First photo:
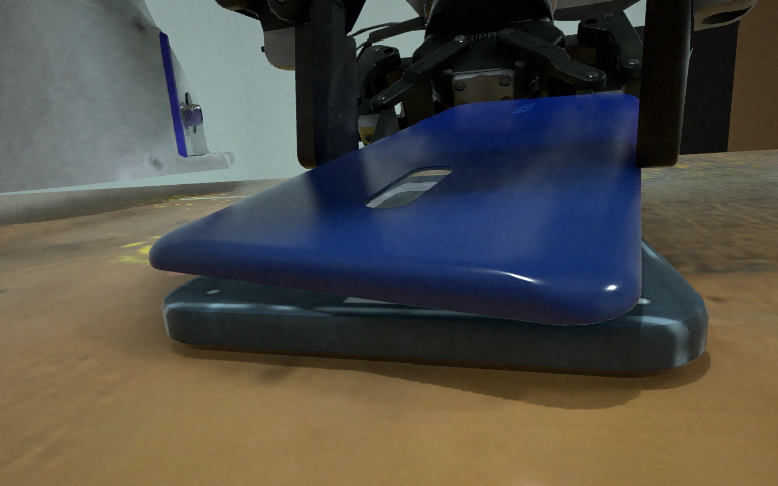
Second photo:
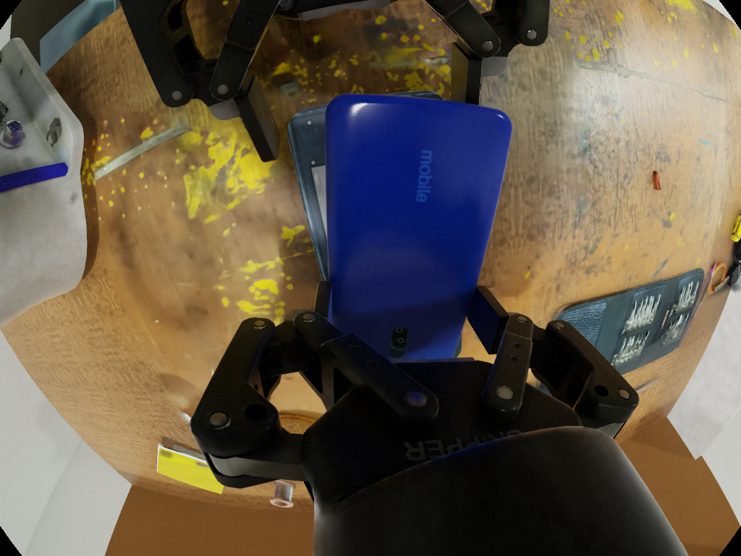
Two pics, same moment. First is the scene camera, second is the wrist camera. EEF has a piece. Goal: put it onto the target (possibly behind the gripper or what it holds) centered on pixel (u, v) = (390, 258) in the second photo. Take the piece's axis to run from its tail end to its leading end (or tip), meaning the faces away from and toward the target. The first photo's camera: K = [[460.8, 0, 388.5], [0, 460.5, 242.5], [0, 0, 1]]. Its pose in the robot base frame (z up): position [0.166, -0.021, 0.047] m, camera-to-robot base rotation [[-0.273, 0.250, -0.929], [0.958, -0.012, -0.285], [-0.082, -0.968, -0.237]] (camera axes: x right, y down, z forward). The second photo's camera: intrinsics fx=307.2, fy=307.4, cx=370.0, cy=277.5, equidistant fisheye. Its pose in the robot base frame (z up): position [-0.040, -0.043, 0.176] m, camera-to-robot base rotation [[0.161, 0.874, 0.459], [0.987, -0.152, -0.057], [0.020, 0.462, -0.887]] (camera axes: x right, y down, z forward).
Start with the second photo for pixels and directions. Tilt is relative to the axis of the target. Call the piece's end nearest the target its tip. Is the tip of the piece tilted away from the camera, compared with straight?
No
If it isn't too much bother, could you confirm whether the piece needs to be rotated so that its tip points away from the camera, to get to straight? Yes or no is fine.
Yes
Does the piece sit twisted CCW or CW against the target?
It sits twisted 11° CW.
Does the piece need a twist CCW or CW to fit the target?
It needs an 11° twist CCW.
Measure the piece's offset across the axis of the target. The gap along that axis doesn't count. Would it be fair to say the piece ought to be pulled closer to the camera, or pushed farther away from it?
pulled
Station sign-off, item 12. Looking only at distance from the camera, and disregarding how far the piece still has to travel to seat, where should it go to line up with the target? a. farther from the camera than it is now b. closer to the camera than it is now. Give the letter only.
b
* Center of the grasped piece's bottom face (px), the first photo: (482, 153)
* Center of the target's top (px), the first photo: (460, 202)
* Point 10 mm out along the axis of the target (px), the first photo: (459, 169)
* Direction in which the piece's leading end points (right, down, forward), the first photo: [0.12, 0.92, 0.37]
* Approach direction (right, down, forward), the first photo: [0.08, 0.97, 0.24]
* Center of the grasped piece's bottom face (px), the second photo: (407, 272)
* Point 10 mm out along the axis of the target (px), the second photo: (391, 266)
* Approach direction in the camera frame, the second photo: [-0.02, -0.46, 0.89]
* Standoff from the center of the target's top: 14.5 mm
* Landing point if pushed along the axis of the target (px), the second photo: (403, 260)
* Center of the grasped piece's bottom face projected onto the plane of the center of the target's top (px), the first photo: (484, 203)
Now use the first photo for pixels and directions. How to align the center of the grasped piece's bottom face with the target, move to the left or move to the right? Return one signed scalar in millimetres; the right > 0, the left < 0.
-6.8
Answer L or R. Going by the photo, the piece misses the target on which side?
R
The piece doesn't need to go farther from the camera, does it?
Yes, it does.
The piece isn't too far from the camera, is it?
No, it isn't.
